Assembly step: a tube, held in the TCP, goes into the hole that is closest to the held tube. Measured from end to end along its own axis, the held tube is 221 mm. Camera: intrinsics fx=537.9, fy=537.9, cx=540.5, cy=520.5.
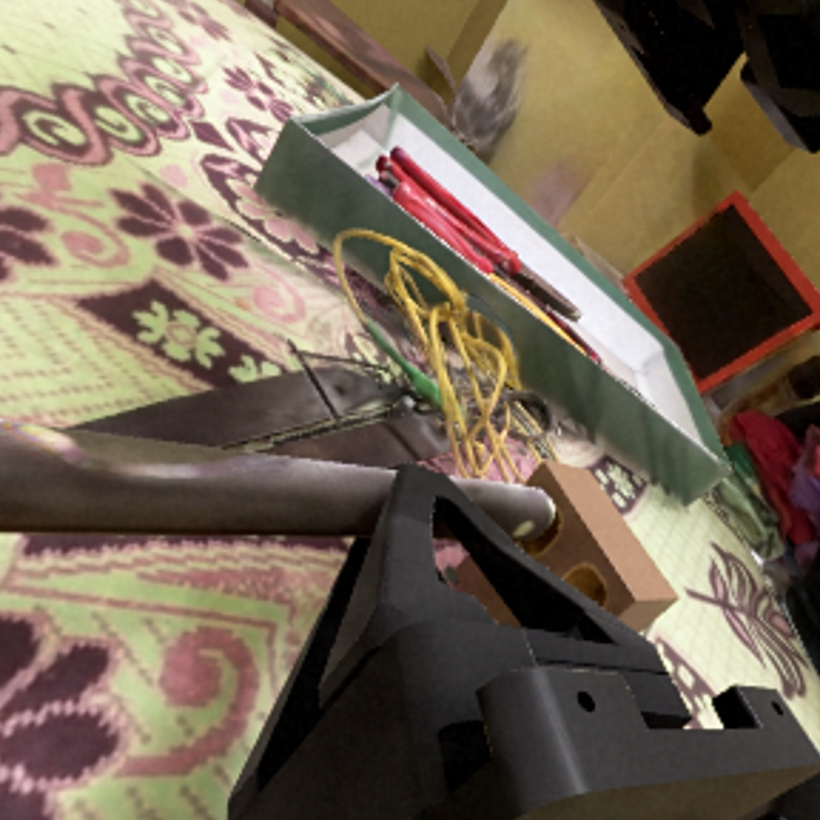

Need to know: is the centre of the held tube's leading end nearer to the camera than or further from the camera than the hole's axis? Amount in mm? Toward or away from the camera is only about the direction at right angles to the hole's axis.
Nearer, 0.3 mm

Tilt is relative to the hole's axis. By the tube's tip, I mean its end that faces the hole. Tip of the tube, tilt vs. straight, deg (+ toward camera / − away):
-5°

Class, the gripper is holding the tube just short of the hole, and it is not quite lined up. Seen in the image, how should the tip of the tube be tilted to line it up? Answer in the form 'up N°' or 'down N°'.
down 3°

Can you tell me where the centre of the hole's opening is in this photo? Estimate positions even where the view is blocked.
(538, 526)

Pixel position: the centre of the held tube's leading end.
(536, 515)

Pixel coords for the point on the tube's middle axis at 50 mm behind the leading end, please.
(428, 507)

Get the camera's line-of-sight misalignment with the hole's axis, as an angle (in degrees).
43°

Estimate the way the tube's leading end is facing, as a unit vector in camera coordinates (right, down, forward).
[0.61, 0.03, 0.79]

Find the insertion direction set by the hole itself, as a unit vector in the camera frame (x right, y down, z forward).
[0.68, 0.09, 0.73]

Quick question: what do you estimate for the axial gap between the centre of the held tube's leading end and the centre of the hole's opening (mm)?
2.1 mm

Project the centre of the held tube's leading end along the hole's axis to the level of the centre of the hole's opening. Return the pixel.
(540, 515)

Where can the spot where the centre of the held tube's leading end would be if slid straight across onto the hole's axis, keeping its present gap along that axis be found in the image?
(534, 526)
